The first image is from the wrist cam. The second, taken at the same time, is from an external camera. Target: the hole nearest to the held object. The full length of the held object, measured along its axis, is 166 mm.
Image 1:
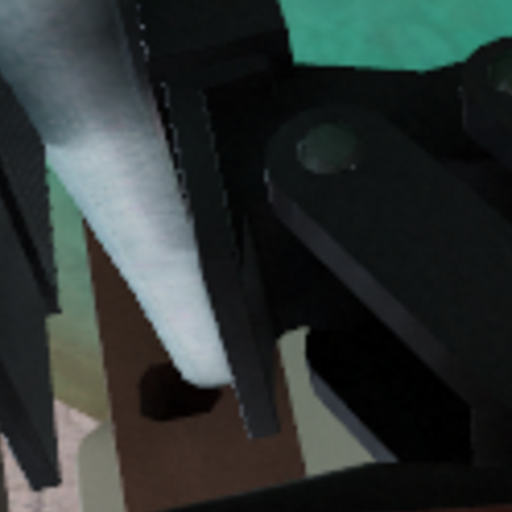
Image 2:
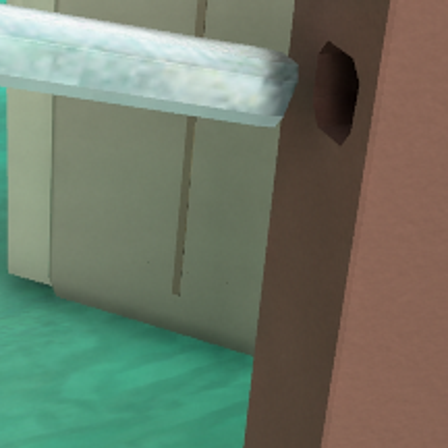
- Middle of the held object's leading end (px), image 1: (219, 361)
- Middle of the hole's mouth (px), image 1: (178, 388)
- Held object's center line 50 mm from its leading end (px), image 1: (177, 268)
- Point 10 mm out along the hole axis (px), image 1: (166, 358)
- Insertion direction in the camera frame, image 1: [0.11, 0.50, 0.86]
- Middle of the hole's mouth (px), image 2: (334, 93)
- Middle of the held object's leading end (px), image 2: (278, 90)
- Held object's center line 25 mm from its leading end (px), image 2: (56, 52)
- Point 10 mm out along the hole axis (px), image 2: (237, 102)
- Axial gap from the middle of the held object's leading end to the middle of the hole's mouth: 4 mm
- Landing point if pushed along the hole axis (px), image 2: (311, 87)
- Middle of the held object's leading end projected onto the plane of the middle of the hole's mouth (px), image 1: (222, 372)
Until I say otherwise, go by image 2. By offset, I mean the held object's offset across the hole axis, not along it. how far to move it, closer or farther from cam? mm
closer, 7 mm
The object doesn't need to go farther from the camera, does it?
No, it doesn't.
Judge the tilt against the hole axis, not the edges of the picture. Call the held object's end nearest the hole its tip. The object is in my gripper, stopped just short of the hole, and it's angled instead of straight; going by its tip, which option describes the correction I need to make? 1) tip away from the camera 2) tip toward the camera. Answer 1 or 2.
2
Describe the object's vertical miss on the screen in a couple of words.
Too far up
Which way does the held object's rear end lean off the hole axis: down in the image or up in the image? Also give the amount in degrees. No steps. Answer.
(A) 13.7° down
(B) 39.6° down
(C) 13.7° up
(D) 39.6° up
C
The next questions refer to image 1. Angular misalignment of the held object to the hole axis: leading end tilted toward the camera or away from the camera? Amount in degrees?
Away, 14.3°
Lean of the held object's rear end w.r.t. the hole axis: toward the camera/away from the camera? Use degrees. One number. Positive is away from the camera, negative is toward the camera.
-14.3
